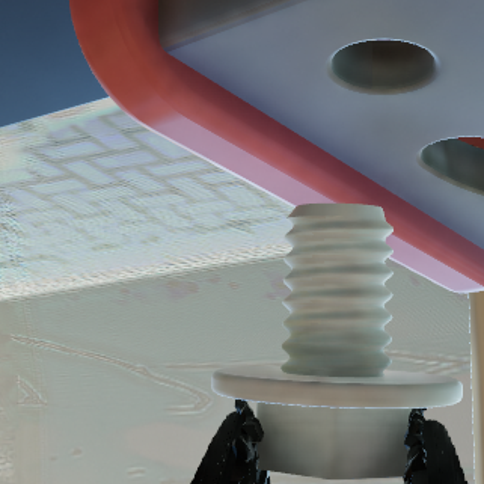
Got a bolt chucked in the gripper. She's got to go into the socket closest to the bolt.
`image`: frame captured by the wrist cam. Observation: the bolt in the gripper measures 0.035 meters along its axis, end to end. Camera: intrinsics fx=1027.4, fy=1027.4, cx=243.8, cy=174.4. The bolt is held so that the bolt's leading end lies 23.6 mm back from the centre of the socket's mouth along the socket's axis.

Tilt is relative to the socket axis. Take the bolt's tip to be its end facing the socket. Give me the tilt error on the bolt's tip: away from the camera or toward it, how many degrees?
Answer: Toward the camera, 15.1°
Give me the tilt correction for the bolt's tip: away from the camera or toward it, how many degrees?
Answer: Away from the camera, 15.1°
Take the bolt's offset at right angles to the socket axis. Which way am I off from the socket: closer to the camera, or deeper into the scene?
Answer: Closer to the camera.
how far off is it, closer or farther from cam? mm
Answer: closer, 2.3 mm
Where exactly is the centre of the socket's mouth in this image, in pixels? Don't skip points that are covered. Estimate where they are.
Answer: (382, 67)
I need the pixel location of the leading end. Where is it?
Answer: (336, 207)
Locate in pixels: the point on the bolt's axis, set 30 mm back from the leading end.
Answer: (332, 426)
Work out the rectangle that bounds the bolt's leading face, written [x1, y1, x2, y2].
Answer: [288, 202, 385, 212]
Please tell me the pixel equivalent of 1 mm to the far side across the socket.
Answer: 3.2
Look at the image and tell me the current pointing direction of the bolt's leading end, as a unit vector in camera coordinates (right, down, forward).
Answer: [0.03, -0.99, 0.13]
